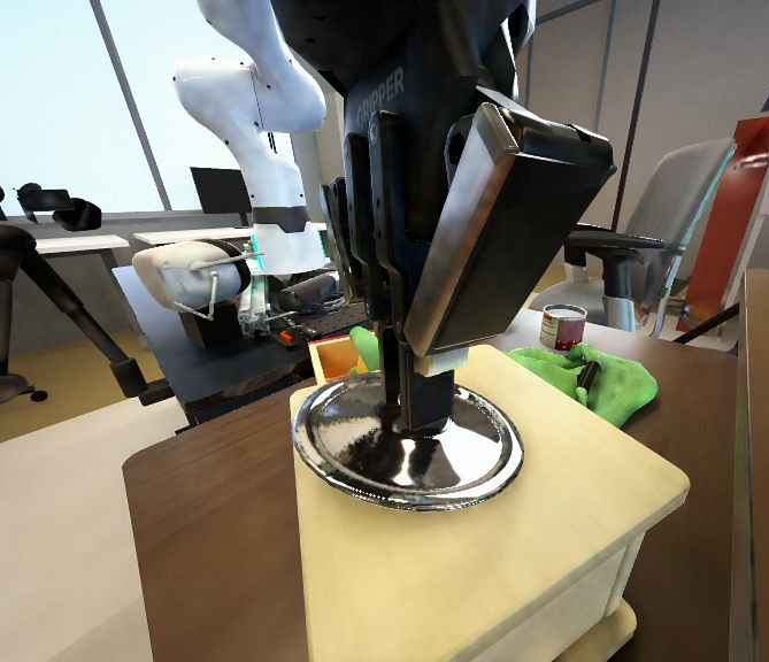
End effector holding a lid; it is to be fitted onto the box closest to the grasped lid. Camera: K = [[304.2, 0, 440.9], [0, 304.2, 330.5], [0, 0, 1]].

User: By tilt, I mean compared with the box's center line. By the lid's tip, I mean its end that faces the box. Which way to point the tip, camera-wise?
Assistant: Away from the camera.

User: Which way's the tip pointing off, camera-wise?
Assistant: Toward the camera.

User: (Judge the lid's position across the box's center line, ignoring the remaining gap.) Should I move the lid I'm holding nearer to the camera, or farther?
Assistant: I should move it farther.

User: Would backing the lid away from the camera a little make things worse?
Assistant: No

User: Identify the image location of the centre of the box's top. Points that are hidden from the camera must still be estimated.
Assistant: (452, 426)

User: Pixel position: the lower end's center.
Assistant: (413, 422)

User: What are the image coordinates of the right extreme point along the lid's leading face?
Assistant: (518, 436)

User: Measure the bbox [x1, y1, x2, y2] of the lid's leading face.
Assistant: [291, 375, 522, 515]

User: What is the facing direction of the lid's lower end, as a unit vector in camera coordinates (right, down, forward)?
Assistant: [-0.18, 0.95, 0.25]

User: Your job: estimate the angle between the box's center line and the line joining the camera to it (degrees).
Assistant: 49°

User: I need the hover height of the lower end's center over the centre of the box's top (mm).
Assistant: 14.5 mm

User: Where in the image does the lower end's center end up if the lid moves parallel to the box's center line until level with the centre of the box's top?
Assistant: (414, 446)

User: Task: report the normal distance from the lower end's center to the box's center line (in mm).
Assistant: 22.5 mm
